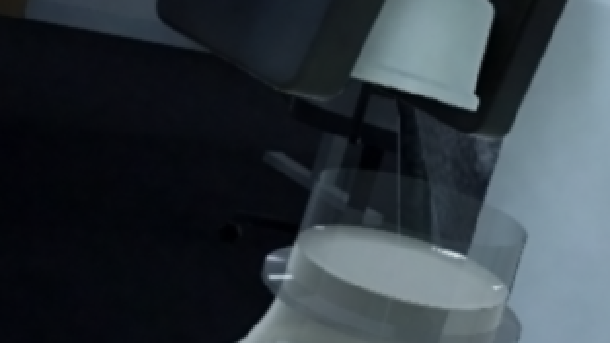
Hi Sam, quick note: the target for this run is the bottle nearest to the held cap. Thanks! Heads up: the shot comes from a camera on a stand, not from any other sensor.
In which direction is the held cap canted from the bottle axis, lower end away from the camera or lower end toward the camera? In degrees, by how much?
toward, 8.8 degrees
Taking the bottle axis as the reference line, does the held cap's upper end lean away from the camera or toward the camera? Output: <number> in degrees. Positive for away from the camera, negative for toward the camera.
8.8
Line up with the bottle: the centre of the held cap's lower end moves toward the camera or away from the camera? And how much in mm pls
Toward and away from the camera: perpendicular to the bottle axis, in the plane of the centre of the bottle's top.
away, 3.4 mm
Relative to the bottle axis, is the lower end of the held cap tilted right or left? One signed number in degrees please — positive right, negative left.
0.5
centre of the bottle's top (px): (404, 265)
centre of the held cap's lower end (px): (350, 75)
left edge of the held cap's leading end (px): (220, 38)
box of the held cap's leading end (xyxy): [219, 38, 475, 111]
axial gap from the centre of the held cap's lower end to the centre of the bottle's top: 20.0 mm
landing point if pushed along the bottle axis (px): (299, 245)
